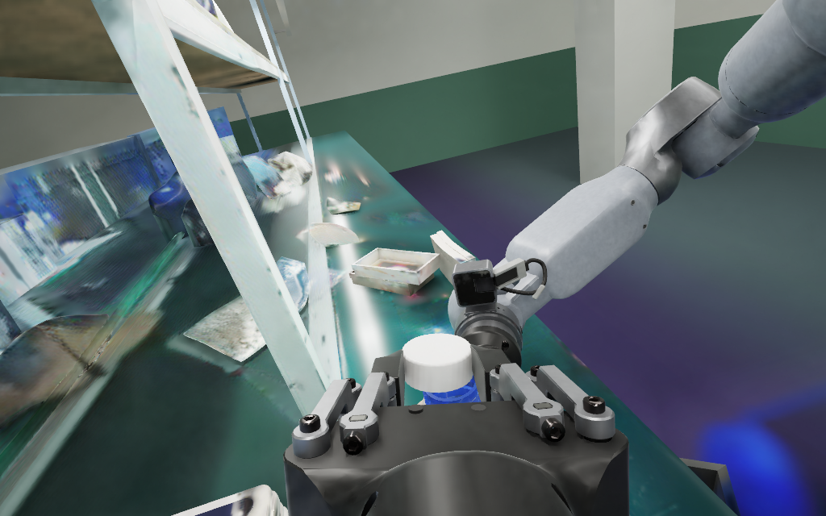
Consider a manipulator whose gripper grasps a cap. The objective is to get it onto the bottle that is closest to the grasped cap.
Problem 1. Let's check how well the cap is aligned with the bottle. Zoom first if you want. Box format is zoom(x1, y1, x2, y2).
zoom(380, 320, 510, 450)
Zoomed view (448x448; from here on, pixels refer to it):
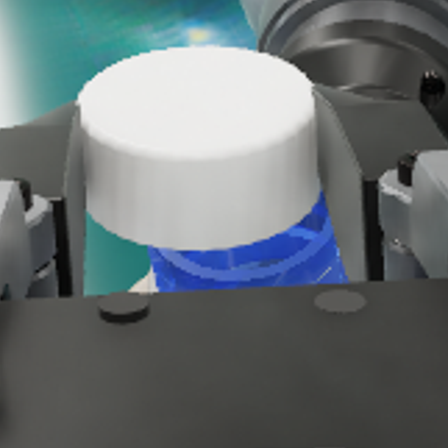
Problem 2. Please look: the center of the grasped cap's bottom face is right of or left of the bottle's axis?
left
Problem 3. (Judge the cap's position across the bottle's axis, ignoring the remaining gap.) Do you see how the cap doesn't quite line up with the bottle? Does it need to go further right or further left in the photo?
It needs to go further right.
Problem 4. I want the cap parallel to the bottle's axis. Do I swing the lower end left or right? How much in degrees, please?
right, 7.8°
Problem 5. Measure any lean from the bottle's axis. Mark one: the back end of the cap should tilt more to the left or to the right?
left
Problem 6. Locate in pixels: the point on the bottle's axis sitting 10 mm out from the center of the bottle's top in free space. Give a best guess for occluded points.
(234, 158)
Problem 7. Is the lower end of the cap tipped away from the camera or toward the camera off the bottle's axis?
toward
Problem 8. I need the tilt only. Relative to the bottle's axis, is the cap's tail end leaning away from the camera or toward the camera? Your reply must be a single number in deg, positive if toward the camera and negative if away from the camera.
-9.3
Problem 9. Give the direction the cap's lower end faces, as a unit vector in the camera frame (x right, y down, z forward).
[0.07, 0.97, 0.24]
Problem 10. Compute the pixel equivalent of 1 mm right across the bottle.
6.5
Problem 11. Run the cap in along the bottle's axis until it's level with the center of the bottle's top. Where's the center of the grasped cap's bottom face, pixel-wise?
(207, 216)
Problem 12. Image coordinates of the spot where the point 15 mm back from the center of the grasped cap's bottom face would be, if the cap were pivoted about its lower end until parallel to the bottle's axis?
(183, 105)
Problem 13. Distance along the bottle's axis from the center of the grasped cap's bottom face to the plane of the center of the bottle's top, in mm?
6 mm
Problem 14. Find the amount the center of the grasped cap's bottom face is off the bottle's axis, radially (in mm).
6 mm
